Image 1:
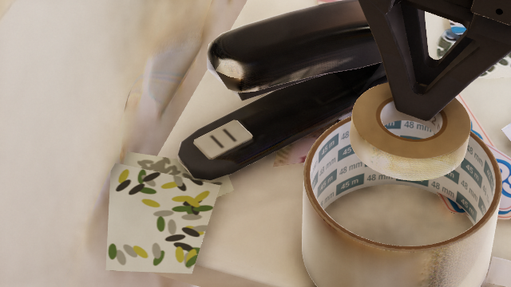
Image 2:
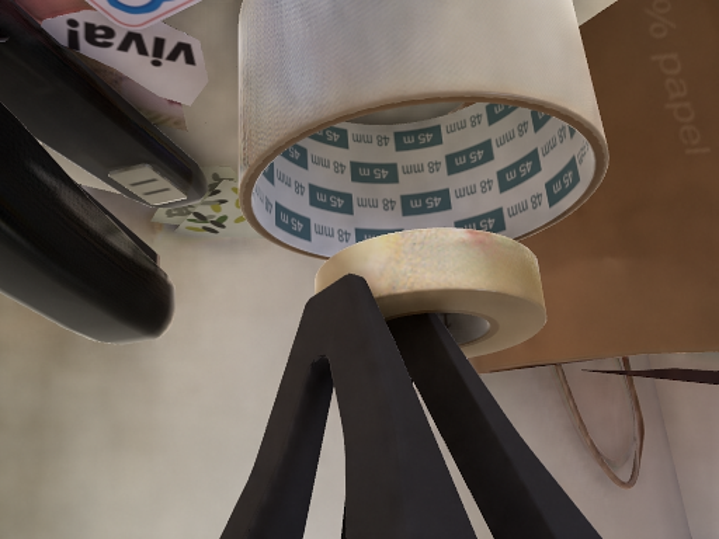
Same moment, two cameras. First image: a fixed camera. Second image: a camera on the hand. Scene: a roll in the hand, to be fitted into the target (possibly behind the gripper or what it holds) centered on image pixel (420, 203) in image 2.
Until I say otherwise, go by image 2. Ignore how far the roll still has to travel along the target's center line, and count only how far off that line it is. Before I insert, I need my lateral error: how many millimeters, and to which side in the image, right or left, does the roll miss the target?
0.9 mm, left
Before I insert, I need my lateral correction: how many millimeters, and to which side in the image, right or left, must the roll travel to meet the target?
0.9 mm, right
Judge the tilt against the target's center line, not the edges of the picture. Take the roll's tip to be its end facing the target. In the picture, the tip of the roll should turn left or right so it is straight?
left
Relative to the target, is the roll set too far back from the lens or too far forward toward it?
Too far forward toward the lens, 1.6 mm.
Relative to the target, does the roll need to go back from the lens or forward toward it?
Back from the lens, 1.6 mm.
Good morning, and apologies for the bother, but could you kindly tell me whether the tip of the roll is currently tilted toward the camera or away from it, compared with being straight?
Away
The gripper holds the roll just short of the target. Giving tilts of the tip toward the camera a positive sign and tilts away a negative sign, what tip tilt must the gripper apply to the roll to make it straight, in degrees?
+4°
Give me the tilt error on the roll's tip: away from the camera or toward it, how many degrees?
Away from the camera, 4°
